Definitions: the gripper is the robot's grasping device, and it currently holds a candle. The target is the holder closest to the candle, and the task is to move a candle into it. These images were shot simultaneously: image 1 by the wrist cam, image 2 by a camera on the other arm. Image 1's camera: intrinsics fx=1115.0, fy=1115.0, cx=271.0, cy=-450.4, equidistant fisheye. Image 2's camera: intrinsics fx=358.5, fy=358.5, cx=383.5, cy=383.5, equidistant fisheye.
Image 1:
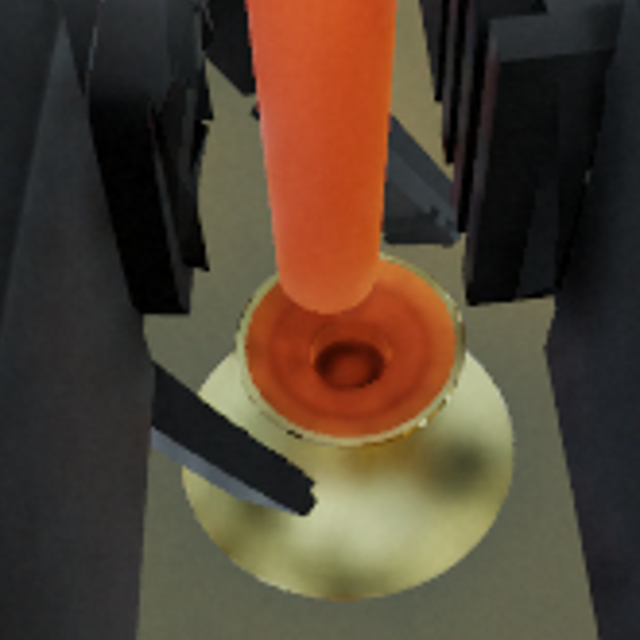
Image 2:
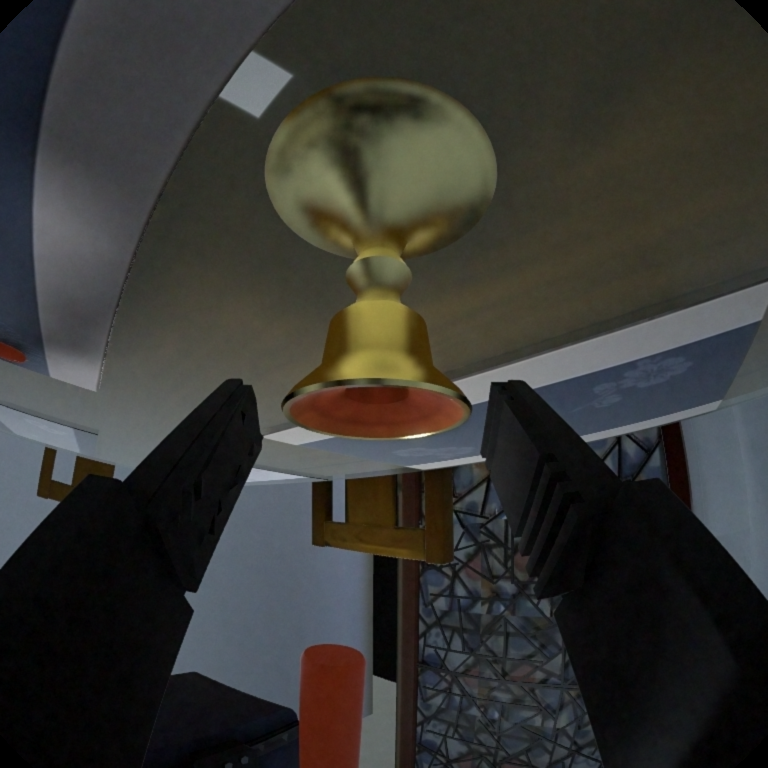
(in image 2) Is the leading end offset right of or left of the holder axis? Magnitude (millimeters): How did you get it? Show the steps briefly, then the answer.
Leading end at (333,654), holder at (376,419)
Gap along the axis ≈ 43.9 mm
Pushed straight in, it lands at (338,419)
Its miss has a component of 38.4 px left
Scale that way ≈ 5.39 px/mm
Offset = 38.4 / 5.39 = 7.1 mm
Answer: Left, 7.1 mm

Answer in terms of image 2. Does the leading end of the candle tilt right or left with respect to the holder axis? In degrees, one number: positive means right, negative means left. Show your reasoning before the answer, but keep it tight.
Leading end at (333,654)
20 mm back along its center line: (330,737)
If it were straight, that would be at (335,740)
The difference has a component of 5.7 px left
At about 5.37 px/mm, that's 5.7 / 5.37 = 1.1 mm
Its tail end leans asin(1.1 / 20) = 3° that way, so its leading end points right
Answer: 3

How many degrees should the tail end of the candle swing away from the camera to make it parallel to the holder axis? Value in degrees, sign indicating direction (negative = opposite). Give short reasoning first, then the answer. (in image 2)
If it were straight, the candle would be seen about 111° from end-on
It's seen about 114° from end-on
Its tail end leans 114 - 111 = 3° away from the camera, so its leading end points toward the camera
Answer: -3
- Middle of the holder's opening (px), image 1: (350,343)
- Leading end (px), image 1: (328,272)
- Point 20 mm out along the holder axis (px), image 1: (351,296)
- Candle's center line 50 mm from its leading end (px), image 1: (323,67)
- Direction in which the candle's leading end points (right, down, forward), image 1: [0.05, 0.84, 0.54]
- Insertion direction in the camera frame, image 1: [0.05, 0.88, 0.48]
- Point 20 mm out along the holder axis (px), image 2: (375,529)
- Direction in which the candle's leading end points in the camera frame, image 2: [0.06, -0.94, 0.34]
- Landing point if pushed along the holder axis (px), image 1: (330,382)
